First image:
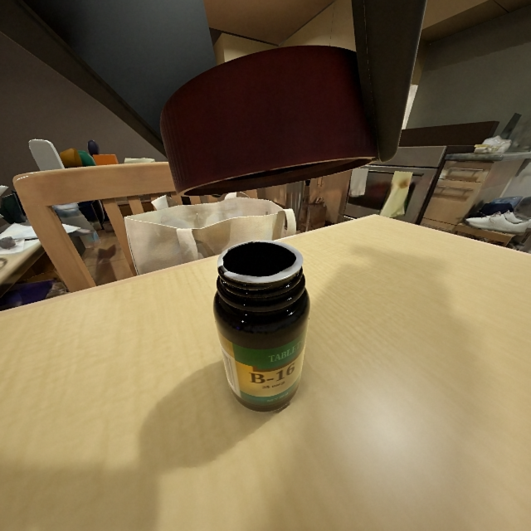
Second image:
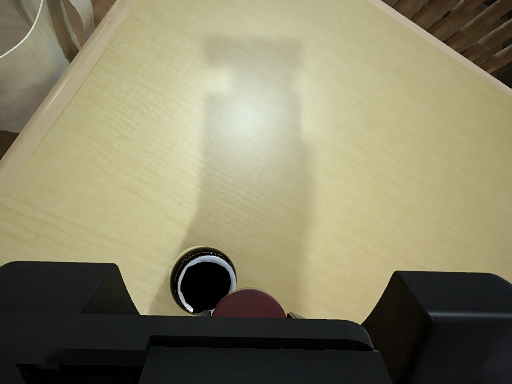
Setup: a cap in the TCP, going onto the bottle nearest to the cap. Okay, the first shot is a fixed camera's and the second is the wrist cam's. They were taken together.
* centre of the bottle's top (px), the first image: (260, 256)
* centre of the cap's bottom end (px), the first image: (273, 181)
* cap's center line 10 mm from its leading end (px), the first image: (266, 129)
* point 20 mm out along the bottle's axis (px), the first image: (258, 209)
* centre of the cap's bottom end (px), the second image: (248, 327)
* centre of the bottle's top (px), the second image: (207, 285)
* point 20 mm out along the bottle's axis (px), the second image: (211, 289)
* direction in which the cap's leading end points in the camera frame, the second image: [-0.03, 0.25, 0.97]
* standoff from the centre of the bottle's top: 33 mm
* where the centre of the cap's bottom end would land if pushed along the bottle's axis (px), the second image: (236, 313)
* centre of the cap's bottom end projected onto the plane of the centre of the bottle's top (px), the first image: (272, 295)
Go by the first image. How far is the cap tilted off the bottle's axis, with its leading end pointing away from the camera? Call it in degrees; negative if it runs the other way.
-12
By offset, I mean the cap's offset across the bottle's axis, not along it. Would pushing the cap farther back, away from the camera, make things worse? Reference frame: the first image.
No
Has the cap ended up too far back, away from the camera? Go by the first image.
No
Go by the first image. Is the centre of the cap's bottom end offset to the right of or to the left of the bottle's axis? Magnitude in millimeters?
right, 4 mm
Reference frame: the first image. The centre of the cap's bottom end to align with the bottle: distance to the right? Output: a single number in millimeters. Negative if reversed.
-4
